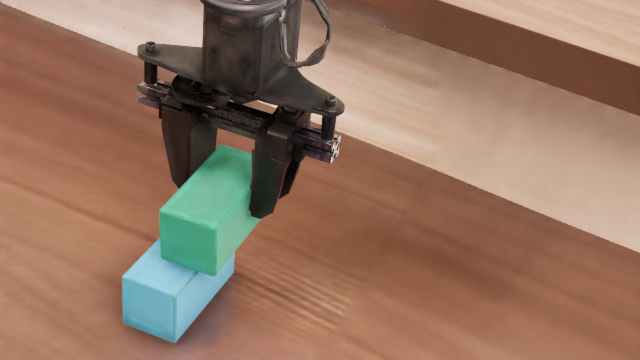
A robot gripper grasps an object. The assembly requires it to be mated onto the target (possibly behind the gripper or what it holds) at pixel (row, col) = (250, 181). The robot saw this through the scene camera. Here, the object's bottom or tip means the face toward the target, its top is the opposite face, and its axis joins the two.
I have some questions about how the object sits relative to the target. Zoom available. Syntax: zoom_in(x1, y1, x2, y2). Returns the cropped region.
zoom_in(70, 20, 410, 360)
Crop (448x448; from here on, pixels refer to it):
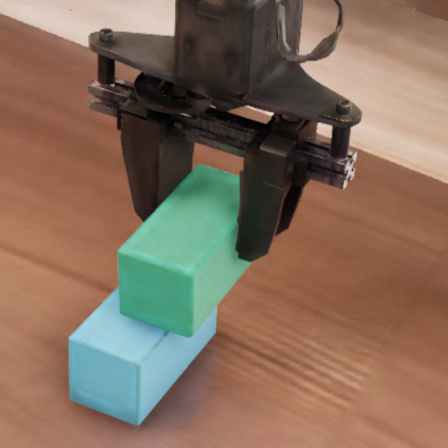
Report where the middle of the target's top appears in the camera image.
(146, 304)
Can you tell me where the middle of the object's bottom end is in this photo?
(194, 279)
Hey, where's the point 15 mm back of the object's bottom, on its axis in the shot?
(195, 246)
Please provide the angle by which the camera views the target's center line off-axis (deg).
52
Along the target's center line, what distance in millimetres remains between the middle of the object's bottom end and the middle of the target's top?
3.0 mm
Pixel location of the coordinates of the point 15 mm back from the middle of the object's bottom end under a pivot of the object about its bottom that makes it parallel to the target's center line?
(196, 245)
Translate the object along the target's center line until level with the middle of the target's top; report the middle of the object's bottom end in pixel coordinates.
(194, 286)
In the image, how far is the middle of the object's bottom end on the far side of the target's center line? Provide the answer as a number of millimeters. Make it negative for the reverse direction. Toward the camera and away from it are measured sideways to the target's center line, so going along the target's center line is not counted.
11.5
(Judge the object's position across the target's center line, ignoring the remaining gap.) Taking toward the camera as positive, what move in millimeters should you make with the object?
11.5 mm
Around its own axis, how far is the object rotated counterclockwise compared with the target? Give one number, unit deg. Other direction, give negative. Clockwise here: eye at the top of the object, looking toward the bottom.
0
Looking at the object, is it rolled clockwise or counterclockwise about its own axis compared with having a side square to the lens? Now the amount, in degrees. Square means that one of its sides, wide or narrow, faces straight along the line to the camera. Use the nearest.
27° clockwise
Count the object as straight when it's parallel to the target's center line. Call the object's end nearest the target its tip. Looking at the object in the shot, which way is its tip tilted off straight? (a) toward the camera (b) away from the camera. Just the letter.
b
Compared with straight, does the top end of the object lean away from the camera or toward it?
toward
